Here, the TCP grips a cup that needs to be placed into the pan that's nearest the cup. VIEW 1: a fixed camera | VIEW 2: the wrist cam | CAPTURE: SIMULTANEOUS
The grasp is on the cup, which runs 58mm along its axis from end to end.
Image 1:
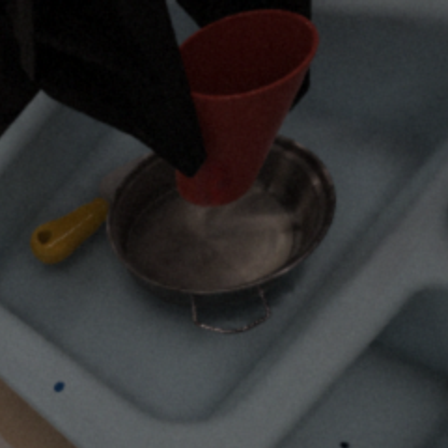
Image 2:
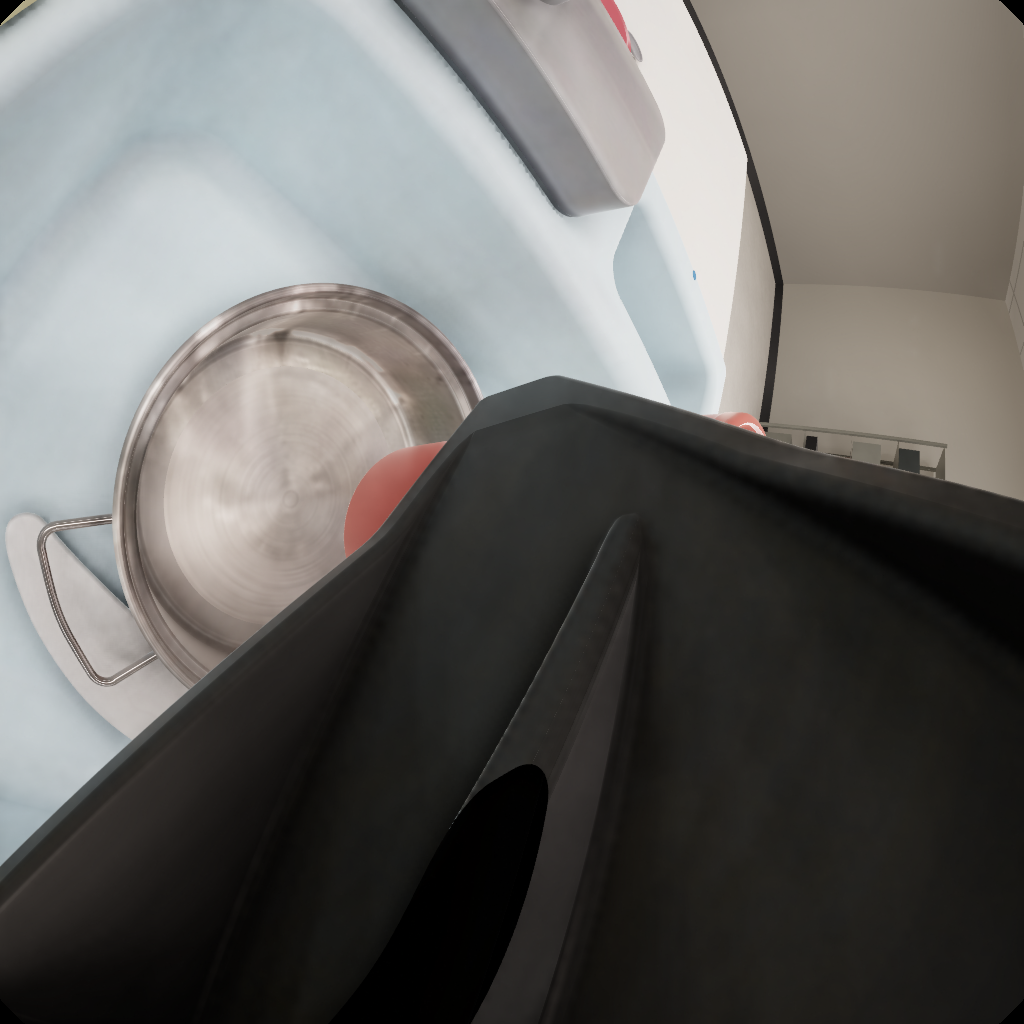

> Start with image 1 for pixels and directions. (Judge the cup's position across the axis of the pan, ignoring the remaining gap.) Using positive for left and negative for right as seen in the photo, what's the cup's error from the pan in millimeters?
-0.9 mm

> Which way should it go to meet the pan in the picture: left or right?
Left

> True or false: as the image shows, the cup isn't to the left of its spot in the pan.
True

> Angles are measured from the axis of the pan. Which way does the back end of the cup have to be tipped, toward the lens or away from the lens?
Toward the lens

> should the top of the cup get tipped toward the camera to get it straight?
yes

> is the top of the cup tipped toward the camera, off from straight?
no

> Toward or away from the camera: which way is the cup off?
Toward the camera

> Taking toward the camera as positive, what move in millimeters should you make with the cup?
-1.7 mm

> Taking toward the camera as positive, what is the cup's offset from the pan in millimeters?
1.7 mm
